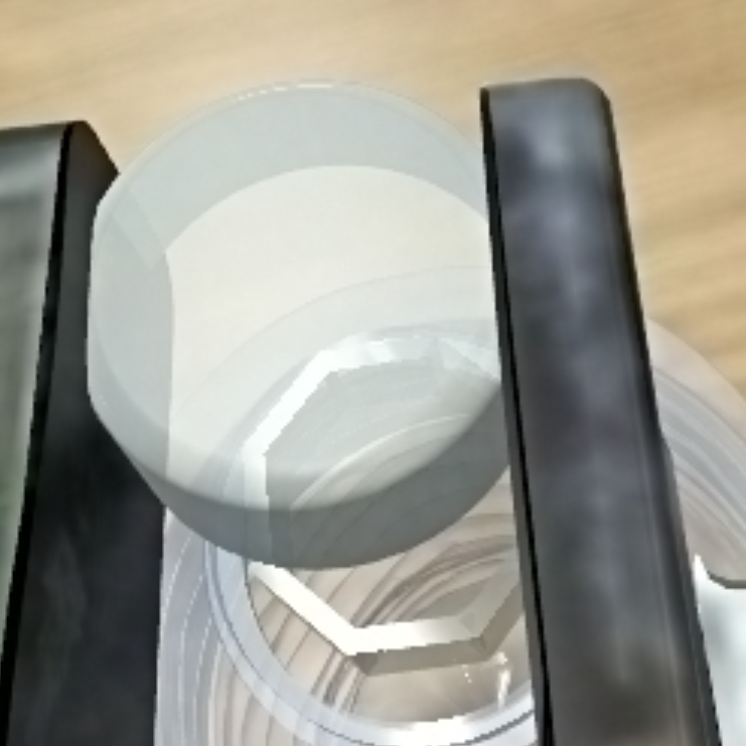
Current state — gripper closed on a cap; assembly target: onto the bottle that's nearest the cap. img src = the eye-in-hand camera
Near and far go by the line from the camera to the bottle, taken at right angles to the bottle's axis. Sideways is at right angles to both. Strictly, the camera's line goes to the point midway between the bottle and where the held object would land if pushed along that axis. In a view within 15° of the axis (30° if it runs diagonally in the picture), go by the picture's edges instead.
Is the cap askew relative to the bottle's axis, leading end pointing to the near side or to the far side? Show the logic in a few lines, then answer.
If it were straight, the cap would be seen about 22° from end-on
It's seen about 26° from end-on
Its tail end leans 26 - 22 = 4° to the far side, so its leading end points to the near side
Final answer: near side
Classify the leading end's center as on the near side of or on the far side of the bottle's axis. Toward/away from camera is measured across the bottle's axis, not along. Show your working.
Leading end at (325, 352), bottle at (393, 487)
Gap along the axis ≈ 10.6 mm
Pushed straight on, it lands at (353, 407)
Its miss has a component of 89.4 px to the far side
Scale that way ≈ 15.53 px/mm
Offset = 89.4 / 15.53 = 5.8 mm
Final answer: far side
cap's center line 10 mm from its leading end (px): (294, 275)
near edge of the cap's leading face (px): (422, 544)
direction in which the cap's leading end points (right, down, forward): [0.18, 0.59, 0.79]
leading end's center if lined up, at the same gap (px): (368, 437)
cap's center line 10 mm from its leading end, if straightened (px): (294, 289)
